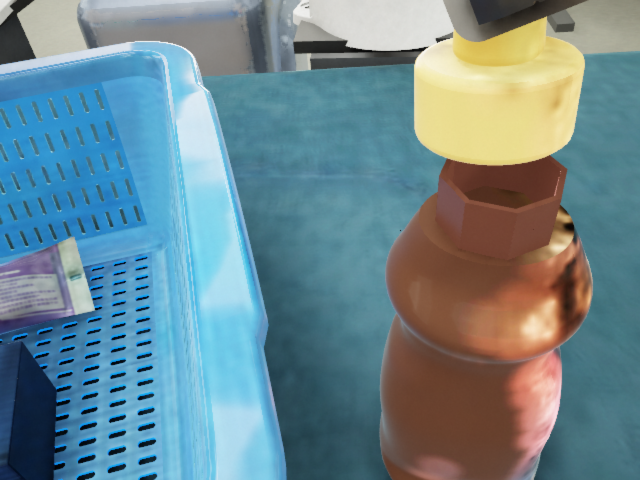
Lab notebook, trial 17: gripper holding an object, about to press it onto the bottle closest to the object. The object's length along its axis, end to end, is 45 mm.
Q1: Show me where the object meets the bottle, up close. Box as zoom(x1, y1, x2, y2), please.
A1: zoom(340, 0, 590, 250)
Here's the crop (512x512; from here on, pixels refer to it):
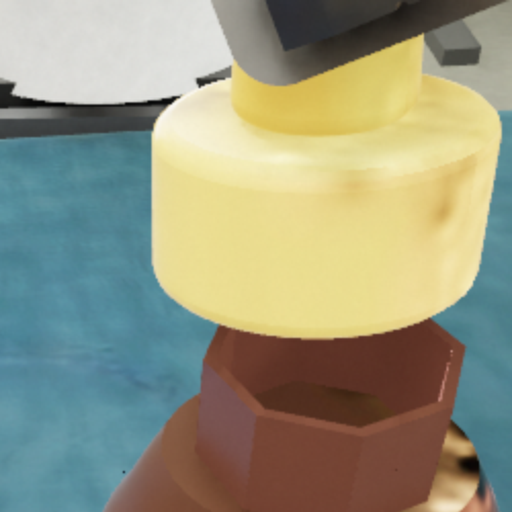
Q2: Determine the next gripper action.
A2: Swing the object's back end 3.7° to the right and 6.9° nearer to the camera, pivoting on its bottom. Shift the object 4.3 mm to the right and 3.7 mm nearer to the camera. Then guide it straight on.
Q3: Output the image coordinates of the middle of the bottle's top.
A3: (335, 353)
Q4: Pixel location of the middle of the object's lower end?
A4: (309, 270)
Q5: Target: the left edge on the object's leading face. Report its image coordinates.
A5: (156, 264)
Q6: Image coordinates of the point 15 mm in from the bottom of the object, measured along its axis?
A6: (319, 141)
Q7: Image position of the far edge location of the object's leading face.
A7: (321, 210)
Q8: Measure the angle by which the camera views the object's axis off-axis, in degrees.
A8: 64.8
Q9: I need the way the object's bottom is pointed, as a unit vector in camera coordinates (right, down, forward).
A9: [0.10, 0.81, 0.58]
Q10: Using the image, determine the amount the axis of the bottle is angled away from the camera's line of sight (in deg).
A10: 54.1
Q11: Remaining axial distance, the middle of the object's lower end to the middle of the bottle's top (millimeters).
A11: 8.3 mm
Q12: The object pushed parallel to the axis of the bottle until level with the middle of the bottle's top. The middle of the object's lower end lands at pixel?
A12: (300, 330)
